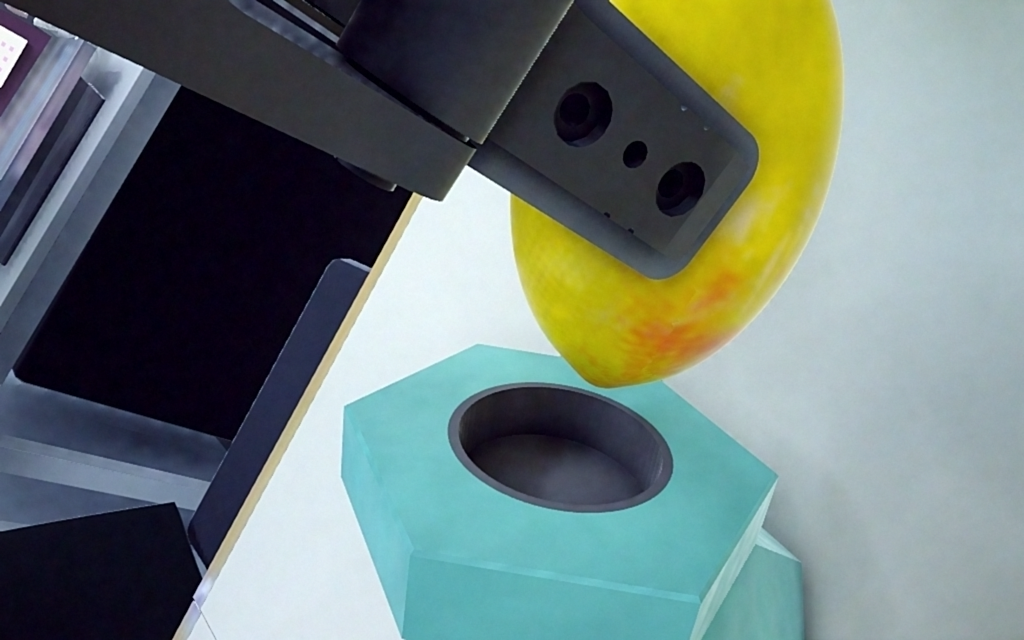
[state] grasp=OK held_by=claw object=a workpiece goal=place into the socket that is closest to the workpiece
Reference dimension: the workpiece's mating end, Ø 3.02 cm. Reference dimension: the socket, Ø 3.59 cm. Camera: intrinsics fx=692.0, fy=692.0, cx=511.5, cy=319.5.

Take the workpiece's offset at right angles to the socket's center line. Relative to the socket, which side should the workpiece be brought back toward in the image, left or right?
Left
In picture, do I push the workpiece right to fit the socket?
No
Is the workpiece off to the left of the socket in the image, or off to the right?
It's off to the right.
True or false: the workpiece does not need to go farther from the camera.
True
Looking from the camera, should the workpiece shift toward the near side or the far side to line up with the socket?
Near side
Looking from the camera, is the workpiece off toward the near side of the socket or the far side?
Far side
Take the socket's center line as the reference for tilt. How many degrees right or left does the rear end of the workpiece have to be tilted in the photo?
6° left.
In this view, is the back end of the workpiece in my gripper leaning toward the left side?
No
